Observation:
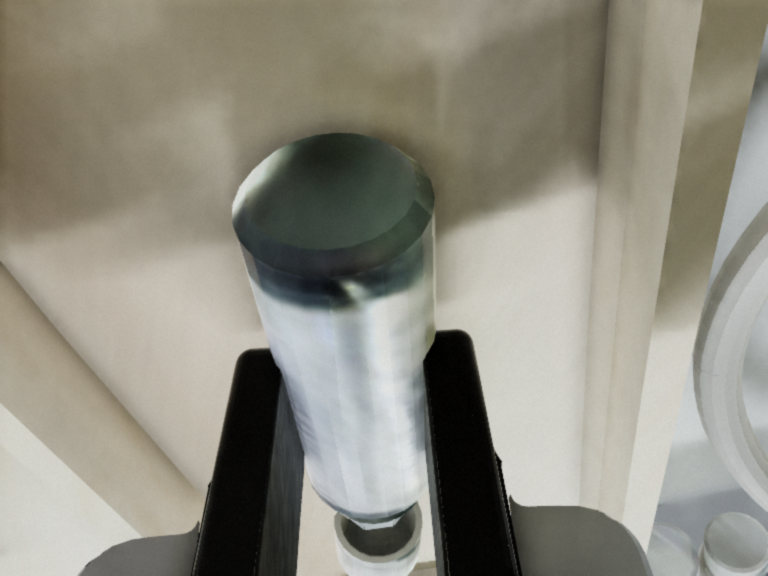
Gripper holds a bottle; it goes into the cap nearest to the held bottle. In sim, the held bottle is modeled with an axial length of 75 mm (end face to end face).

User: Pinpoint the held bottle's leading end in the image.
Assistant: (375, 494)
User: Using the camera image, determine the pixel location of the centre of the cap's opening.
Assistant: (378, 519)
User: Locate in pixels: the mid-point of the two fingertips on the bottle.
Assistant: (358, 391)
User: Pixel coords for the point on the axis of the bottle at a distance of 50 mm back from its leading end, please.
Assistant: (348, 328)
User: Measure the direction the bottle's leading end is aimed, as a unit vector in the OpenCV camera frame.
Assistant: [0.06, 0.65, 0.76]
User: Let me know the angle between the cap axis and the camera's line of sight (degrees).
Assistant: 25°
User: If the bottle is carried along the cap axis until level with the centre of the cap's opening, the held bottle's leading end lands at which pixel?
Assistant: (375, 530)
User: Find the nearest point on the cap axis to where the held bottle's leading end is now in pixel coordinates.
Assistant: (378, 483)
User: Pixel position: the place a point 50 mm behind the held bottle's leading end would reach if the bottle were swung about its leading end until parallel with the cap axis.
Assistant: (375, 320)
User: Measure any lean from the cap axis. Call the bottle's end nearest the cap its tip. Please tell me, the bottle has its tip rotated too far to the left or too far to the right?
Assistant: Too far to the right.
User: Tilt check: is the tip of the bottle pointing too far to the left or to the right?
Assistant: right
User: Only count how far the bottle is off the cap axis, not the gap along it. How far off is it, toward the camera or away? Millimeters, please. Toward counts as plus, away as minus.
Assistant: +2.3 mm
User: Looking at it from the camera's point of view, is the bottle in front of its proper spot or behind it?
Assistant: front
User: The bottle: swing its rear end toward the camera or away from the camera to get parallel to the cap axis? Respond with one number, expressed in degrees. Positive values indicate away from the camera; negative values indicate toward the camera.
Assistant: +1
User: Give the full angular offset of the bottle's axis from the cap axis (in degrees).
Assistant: 4°
